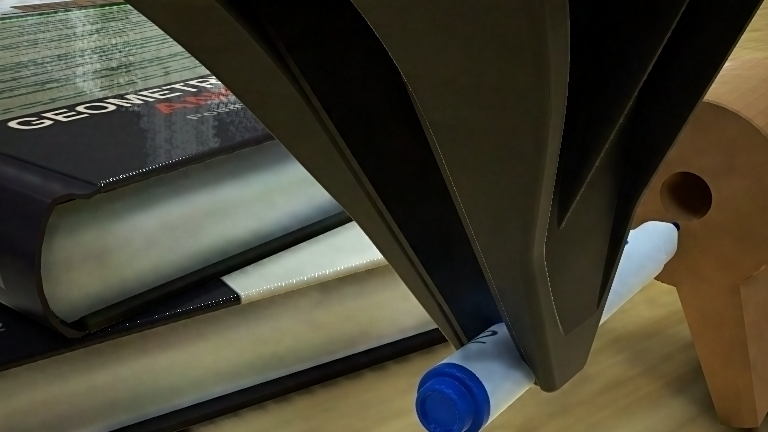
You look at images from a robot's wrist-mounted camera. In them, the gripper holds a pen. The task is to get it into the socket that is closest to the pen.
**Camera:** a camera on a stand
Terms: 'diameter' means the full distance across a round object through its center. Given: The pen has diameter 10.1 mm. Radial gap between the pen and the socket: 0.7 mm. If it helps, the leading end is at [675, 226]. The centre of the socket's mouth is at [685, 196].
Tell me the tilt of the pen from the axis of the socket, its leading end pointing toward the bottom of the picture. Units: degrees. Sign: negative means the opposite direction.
4
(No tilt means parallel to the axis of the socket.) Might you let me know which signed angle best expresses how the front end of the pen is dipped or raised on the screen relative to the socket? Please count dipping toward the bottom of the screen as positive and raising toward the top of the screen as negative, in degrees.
+4°
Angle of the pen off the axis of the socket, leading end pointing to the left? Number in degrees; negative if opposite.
1
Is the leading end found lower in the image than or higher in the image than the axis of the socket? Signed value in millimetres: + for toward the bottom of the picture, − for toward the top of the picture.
3.6
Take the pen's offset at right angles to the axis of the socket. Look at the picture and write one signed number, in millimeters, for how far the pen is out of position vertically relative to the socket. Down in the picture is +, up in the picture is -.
+3.6 mm
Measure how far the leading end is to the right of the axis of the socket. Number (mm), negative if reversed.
1.4
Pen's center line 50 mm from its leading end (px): [582, 299]
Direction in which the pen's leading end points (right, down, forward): [0.57, -0.24, 0.79]
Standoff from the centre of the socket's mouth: 9.3 mm
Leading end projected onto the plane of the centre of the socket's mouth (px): [689, 213]
